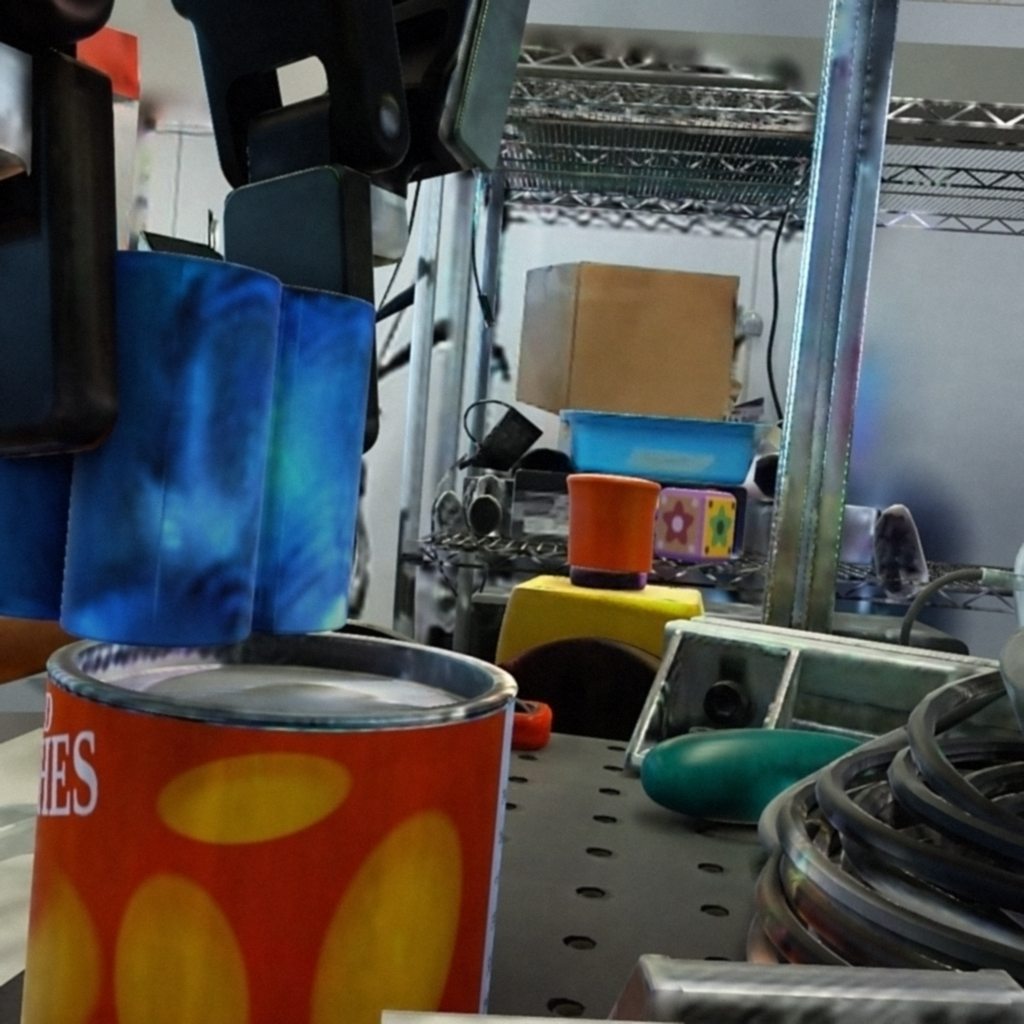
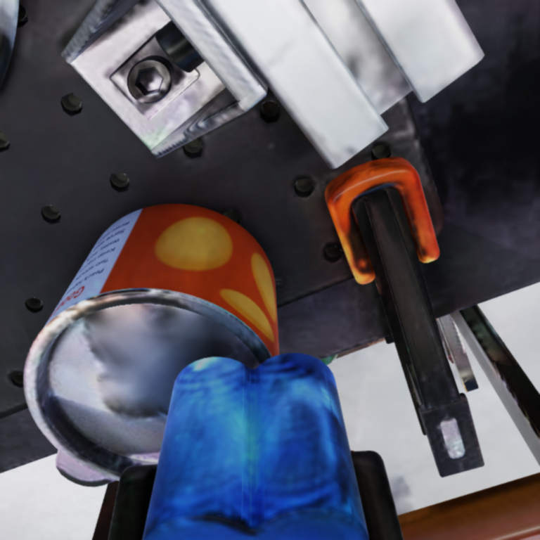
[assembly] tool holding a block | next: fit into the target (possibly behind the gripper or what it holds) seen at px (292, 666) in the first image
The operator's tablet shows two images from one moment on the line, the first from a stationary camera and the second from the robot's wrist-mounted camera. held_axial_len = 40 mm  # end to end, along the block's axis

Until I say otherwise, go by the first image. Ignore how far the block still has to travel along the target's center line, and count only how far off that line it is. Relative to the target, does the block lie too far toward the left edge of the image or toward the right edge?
It lies too far toward the left edge.
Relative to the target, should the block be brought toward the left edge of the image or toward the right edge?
It should be brought toward the right edge.
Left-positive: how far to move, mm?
-16.8 mm
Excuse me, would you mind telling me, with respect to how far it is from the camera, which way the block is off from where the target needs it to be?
Too near the camera
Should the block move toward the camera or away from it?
away
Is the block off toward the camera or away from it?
toward
